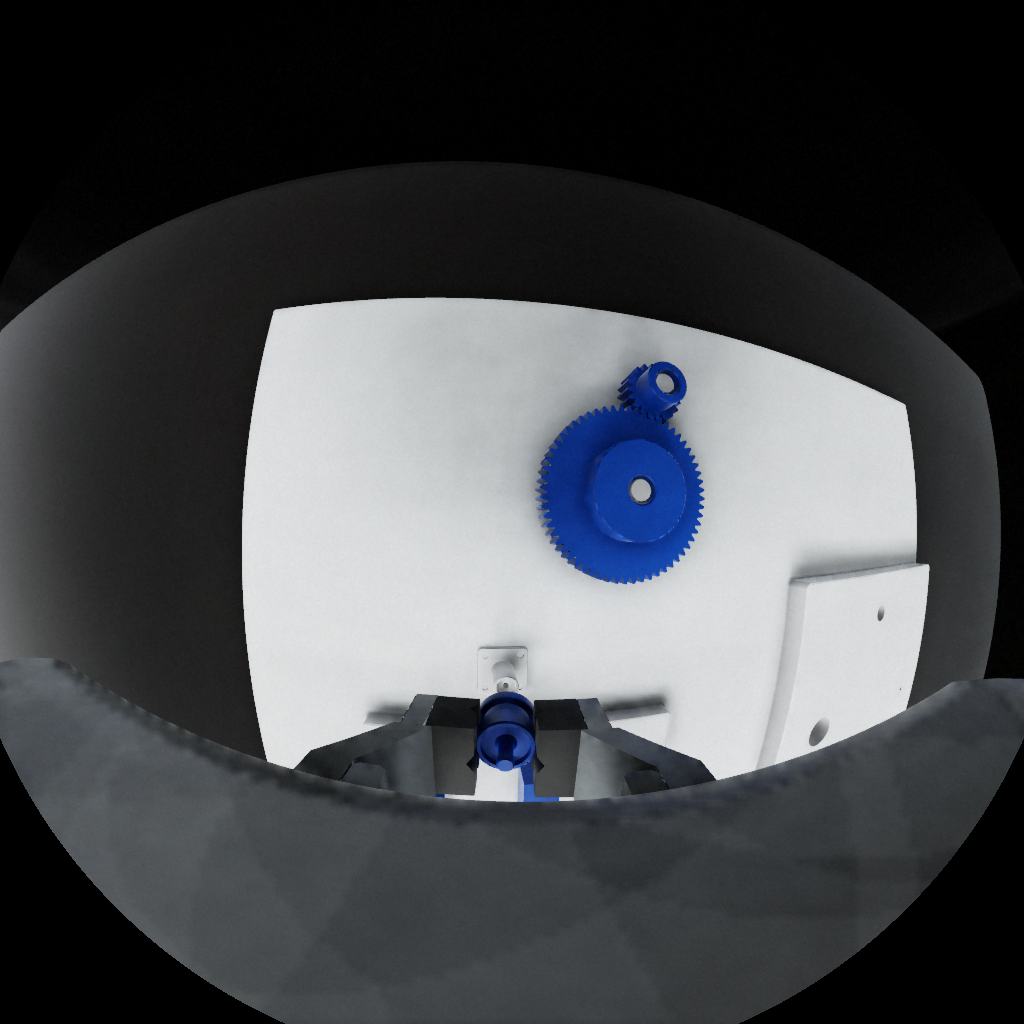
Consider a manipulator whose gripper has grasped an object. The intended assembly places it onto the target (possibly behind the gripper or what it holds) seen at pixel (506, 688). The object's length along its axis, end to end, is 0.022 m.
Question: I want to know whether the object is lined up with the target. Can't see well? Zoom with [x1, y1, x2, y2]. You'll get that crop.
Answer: [450, 620, 600, 770]
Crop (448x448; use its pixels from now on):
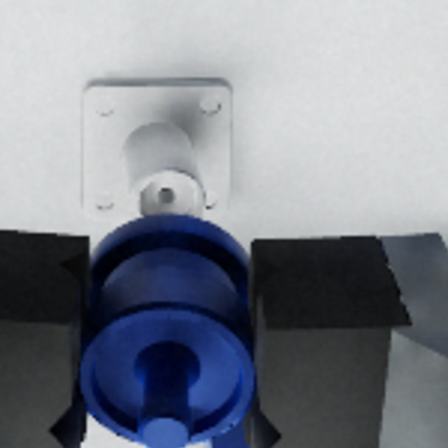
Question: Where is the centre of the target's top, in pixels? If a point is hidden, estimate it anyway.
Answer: (168, 203)
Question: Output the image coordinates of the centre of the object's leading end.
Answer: (169, 286)
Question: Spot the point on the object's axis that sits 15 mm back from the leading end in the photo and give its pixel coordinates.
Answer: (166, 380)
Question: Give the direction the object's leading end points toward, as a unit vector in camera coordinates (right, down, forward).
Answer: [0.00, 0.03, 1.00]
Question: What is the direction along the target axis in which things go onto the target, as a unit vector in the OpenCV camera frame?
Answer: [-0.10, 0.04, 0.99]
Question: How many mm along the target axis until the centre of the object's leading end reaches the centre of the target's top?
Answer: 26.4 mm
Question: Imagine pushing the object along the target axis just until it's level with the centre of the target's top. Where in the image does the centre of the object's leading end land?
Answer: (147, 172)
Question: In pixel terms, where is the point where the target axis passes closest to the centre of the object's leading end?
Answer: (195, 322)
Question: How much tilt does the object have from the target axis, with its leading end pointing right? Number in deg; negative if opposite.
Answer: 5.8
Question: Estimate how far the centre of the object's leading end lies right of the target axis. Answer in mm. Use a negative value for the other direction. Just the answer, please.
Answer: -1.5
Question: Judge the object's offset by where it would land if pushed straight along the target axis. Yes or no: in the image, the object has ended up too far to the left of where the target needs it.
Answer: Yes
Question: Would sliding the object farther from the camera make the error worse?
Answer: No
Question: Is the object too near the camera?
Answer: Yes
